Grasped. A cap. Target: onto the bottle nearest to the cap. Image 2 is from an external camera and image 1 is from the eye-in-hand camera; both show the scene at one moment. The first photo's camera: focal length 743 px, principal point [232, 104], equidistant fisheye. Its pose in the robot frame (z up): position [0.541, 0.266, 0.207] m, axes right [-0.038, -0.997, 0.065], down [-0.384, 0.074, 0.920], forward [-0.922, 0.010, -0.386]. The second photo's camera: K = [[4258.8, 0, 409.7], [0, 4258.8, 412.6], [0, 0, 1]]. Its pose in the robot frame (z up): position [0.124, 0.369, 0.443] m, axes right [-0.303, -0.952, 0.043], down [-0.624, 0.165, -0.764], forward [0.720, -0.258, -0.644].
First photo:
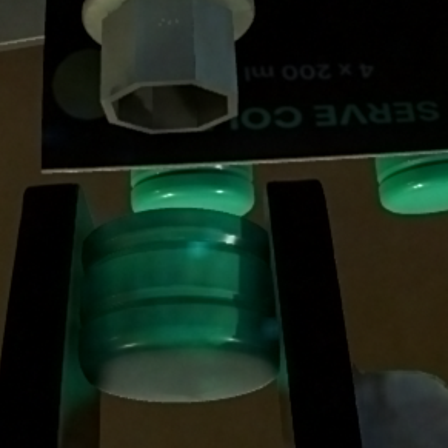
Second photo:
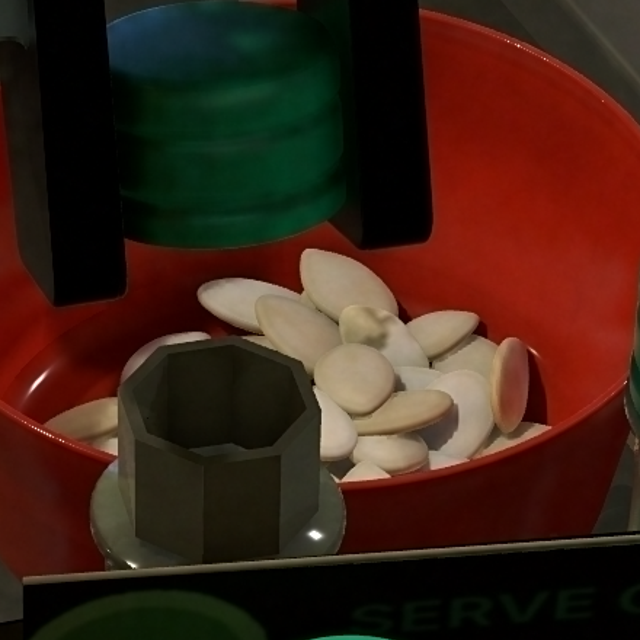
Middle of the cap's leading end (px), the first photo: [178, 254]
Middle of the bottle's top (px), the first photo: [170, 108]
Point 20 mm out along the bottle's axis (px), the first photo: [176, 244]
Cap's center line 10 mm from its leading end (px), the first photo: [179, 325]
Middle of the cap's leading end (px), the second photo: [218, 201]
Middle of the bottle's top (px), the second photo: [219, 398]
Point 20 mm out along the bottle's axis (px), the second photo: [221, 242]
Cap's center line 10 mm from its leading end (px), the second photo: [211, 107]
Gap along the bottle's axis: 22.2 mm
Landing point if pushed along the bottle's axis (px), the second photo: [215, 374]
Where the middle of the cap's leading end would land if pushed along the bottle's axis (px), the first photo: [172, 98]
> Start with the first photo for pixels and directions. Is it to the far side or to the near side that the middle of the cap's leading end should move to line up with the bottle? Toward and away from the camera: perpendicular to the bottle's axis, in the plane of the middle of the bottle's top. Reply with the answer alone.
Far side
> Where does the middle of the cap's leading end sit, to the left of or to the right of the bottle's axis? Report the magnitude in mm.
0.3 mm right
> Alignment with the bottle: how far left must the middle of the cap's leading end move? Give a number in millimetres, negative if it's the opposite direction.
0.3
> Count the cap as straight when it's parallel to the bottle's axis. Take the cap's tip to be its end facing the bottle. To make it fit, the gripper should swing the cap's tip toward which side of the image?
Left
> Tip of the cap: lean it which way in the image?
Left
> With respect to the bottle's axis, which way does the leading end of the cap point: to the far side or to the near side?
Far side
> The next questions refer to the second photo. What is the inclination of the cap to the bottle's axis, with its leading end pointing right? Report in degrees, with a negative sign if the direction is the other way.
5
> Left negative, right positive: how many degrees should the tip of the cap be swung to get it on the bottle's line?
-5°
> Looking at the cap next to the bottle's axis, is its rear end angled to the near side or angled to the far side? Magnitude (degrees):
15 degrees to the far side
